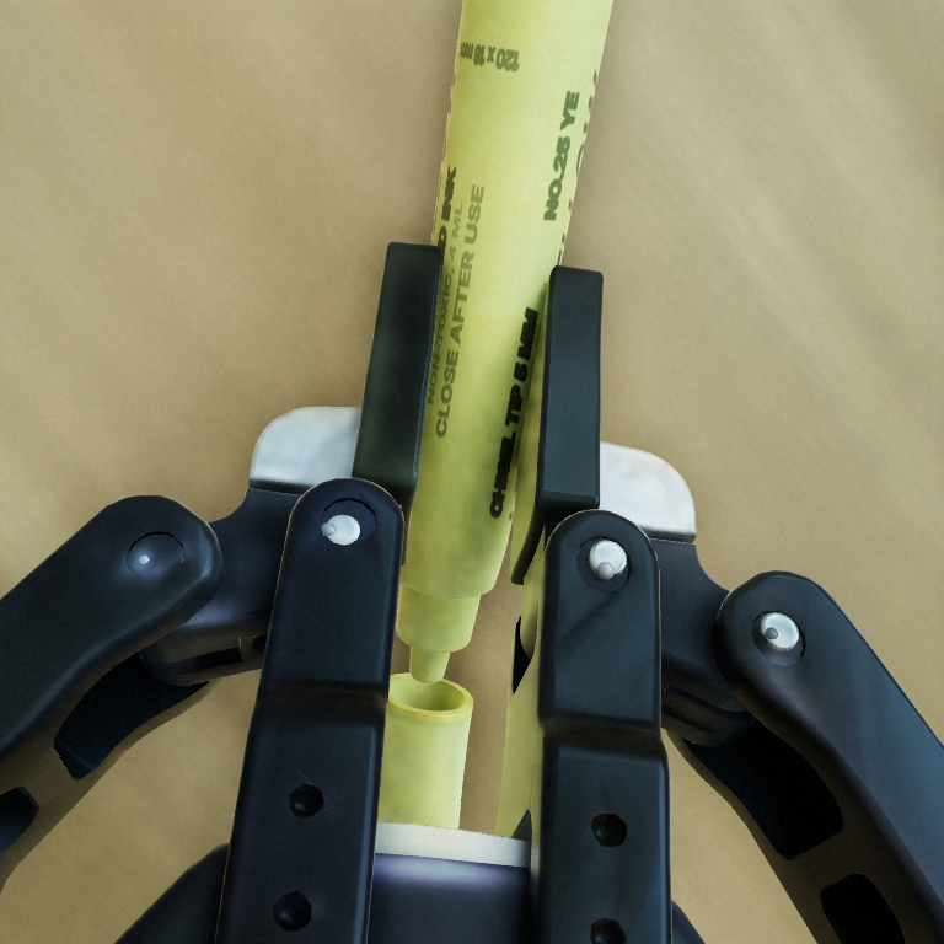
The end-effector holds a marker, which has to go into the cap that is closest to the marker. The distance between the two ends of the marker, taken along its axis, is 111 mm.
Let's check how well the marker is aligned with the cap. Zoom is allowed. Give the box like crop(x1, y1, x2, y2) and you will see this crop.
crop(280, 540, 560, 820)
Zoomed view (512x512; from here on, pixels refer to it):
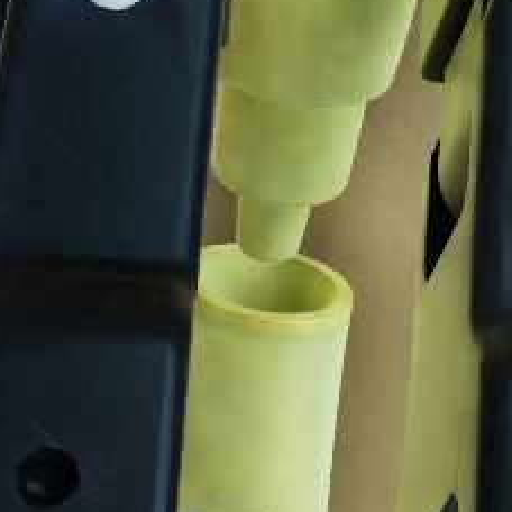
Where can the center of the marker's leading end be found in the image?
(263, 266)
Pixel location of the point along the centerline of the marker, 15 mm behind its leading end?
(290, 108)
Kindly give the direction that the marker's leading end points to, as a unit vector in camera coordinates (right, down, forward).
[-0.16, 0.92, 0.35]
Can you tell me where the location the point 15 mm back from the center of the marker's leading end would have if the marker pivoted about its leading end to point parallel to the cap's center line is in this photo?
(295, 97)
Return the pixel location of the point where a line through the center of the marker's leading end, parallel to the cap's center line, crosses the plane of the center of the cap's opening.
(258, 296)
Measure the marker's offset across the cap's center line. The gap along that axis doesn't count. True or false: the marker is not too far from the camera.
True
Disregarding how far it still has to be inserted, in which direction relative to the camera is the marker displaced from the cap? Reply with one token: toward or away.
toward
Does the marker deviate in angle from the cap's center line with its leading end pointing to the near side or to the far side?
far side
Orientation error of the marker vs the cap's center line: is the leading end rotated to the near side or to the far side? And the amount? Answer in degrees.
8.6 deg to the far side
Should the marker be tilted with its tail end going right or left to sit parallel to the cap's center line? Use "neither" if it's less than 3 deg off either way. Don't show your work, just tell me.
neither
